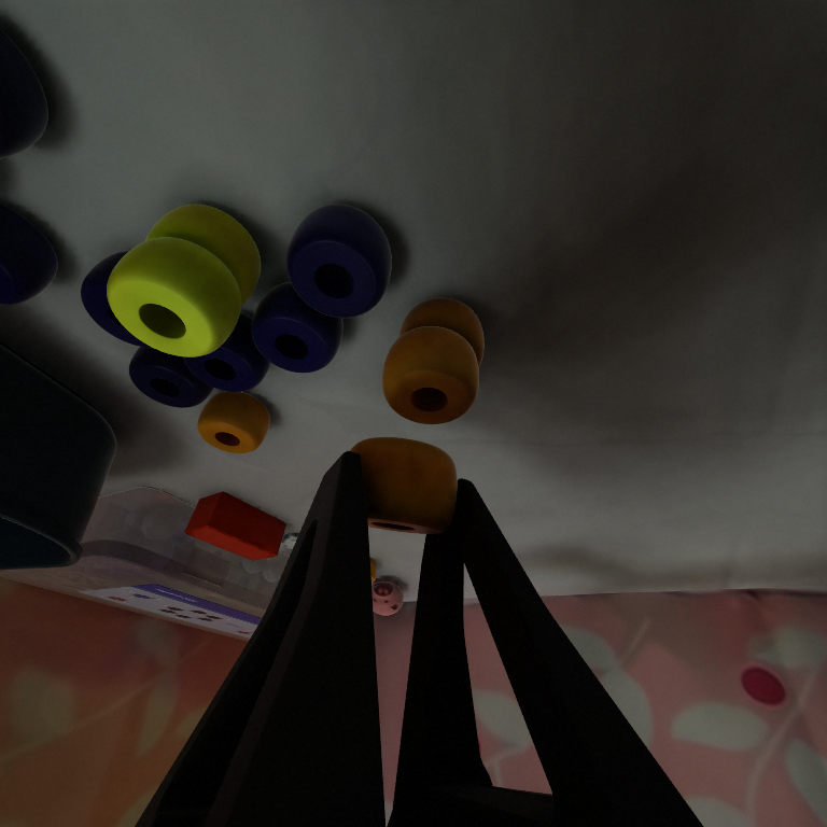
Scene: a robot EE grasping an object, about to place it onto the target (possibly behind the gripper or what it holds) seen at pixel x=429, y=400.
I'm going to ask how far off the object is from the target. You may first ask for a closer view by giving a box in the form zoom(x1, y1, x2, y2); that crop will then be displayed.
zoom(310, 320, 550, 560)
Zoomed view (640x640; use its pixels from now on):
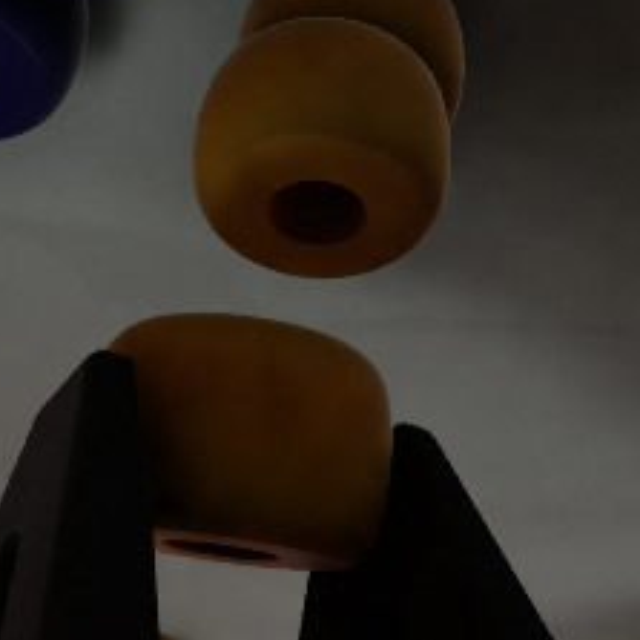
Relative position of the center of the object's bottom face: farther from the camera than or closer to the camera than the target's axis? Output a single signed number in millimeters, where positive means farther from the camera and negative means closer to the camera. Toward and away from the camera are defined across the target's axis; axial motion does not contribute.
-0.5
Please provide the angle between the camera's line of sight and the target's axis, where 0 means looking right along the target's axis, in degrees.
49 degrees
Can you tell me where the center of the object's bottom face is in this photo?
[248, 352]
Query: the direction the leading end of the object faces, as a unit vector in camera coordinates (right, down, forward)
[0.13, -0.92, 0.38]
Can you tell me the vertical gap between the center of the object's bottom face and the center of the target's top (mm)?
18.6 mm
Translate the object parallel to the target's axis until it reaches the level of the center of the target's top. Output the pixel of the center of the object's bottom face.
[265, 206]
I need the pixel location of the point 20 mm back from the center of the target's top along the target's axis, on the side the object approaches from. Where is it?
[305, 373]
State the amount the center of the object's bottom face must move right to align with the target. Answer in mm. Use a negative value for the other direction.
5.6
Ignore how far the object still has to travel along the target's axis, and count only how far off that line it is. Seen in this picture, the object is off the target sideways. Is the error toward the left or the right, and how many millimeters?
Toward the left, 5.6 mm
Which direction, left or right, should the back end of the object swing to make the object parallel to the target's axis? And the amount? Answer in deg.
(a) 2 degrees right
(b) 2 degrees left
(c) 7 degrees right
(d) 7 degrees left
a
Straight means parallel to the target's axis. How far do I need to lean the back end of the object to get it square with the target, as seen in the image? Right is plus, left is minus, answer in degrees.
2°
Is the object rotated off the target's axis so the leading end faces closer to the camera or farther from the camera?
closer
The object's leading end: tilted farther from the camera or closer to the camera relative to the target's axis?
closer
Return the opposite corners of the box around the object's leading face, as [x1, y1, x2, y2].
[115, 305, 382, 390]
